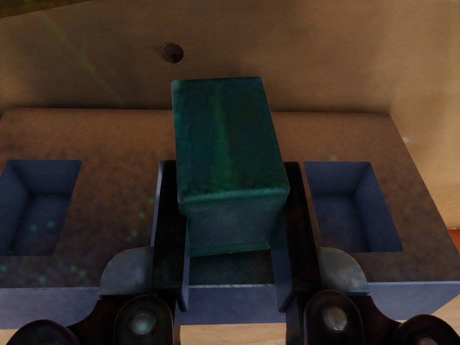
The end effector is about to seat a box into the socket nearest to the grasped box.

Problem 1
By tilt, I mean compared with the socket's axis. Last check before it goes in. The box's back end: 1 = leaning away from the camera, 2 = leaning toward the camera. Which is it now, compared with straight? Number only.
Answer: 2

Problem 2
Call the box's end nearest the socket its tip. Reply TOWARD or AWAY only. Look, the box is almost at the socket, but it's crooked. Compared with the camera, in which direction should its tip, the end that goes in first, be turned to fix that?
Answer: TOWARD

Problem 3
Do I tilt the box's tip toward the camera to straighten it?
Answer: Yes.

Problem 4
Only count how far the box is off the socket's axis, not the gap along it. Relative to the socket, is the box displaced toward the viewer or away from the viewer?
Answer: Toward the viewer

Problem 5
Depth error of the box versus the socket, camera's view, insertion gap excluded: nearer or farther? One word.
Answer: nearer

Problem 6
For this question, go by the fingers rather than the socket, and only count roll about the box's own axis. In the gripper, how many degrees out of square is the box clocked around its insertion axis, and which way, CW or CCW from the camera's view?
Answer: 5° CCW

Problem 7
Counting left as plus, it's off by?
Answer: -10.1 mm

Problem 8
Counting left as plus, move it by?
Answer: 10.1 mm

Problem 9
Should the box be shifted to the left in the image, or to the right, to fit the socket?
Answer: It should be shifted to the left.

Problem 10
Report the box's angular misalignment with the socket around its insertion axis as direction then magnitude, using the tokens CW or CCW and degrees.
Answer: CCW 5

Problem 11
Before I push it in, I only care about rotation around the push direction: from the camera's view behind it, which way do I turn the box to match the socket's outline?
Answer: Clockwise
